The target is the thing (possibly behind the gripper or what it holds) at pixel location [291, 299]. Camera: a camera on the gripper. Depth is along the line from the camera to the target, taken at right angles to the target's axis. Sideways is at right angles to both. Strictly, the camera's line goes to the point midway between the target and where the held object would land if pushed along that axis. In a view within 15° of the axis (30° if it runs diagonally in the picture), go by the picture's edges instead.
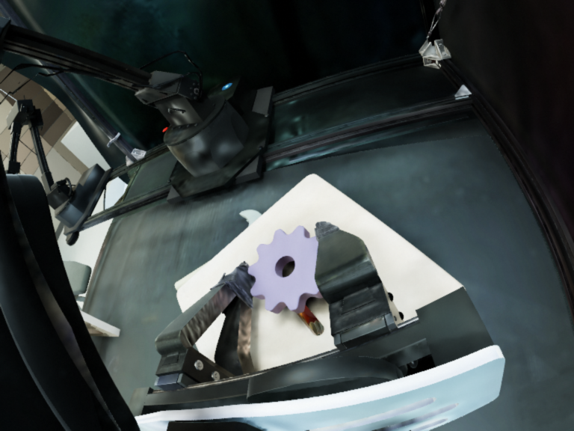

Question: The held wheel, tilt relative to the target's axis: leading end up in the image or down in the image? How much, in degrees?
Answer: 6° up
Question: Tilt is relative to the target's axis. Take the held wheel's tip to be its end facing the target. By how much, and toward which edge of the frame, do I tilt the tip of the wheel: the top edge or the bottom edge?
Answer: 6° toward the bottom edge
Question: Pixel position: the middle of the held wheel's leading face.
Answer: (292, 271)
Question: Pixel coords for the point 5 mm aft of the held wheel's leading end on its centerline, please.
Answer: (288, 268)
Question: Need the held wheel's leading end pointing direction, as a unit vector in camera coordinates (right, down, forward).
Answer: [0.48, 0.48, 0.73]
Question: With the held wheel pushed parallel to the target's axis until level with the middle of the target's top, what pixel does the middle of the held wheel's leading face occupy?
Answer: (298, 277)
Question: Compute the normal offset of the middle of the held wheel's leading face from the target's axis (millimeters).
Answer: 15
